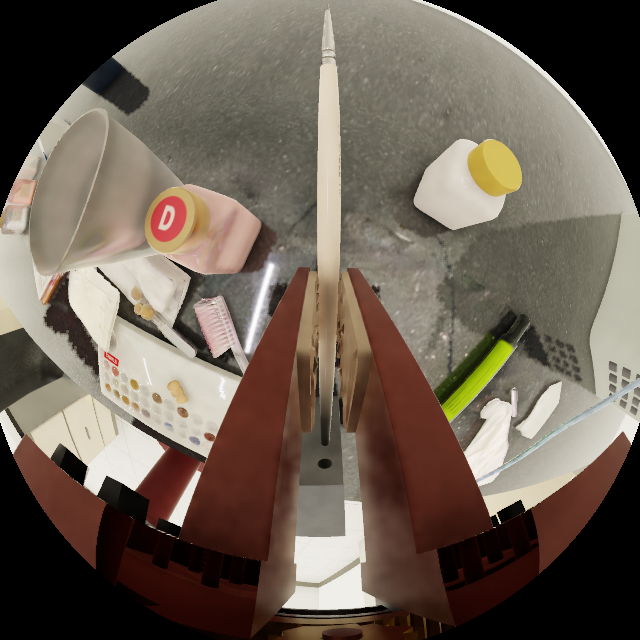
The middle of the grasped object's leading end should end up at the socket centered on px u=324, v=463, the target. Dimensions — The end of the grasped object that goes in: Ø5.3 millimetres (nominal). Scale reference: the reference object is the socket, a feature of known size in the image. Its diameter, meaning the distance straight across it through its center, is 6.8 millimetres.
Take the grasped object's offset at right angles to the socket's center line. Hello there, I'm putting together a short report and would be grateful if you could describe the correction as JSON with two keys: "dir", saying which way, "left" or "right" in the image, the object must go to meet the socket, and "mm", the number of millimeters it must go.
{"dir": "left", "mm": 1.0}
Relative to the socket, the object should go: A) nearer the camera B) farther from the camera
A
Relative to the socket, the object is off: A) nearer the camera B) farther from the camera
B
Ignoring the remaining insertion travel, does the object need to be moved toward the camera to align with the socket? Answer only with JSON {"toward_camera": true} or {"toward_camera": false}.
{"toward_camera": true}
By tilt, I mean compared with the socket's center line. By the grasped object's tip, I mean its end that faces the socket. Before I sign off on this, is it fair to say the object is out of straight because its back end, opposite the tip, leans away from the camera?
No
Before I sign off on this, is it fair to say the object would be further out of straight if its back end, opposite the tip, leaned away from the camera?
No
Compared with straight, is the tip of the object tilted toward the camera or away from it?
The tip is tilted 14° away from the camera.
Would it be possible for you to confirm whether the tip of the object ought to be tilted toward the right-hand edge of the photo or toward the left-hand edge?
It ought to be tilted toward the right-hand edge.
